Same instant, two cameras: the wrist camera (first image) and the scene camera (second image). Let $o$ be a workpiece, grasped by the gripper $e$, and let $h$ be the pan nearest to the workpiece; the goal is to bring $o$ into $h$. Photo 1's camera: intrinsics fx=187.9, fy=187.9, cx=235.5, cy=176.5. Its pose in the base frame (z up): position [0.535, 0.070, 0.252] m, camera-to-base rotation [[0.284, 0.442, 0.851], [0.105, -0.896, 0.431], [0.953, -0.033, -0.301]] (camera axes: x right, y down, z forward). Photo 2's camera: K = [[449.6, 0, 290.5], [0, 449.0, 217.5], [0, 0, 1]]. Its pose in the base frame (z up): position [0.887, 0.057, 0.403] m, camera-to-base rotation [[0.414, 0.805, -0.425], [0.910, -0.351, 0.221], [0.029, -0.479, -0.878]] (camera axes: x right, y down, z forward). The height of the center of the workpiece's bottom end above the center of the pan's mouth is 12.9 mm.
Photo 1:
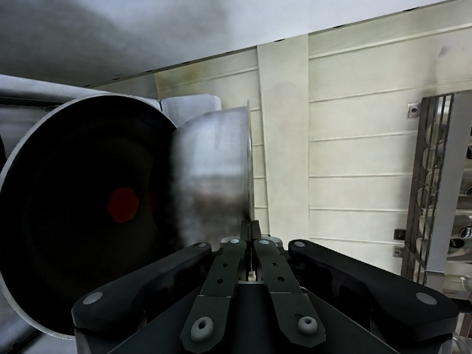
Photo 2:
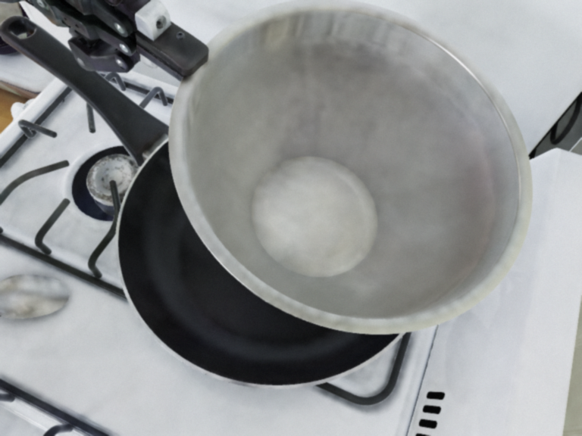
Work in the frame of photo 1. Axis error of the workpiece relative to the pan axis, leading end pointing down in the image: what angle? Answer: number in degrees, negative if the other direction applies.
1
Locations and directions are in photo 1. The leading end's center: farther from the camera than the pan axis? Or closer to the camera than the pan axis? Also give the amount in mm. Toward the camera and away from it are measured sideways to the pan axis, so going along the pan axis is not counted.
farther, 21.7 mm
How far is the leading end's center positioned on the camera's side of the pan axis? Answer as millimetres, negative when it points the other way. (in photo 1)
-21.7
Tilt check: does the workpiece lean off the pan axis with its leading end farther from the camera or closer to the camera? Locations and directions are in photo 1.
closer
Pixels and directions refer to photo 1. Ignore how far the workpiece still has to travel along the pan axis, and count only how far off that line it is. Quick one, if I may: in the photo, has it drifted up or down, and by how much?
Up, 20.4 mm
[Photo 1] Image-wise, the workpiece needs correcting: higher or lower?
Lower
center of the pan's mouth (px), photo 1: [149, 204]
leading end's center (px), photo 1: [169, 189]
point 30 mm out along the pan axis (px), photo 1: [169, 205]
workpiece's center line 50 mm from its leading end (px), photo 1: [205, 188]
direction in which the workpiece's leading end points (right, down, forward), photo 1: [-0.99, 0.03, 0.10]
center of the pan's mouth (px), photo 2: [278, 220]
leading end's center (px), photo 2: [315, 213]
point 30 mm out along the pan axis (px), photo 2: [279, 201]
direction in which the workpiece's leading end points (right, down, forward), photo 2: [-0.18, 0.35, 0.92]
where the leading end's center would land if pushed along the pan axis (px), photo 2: [314, 221]
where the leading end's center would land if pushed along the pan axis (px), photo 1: [161, 189]
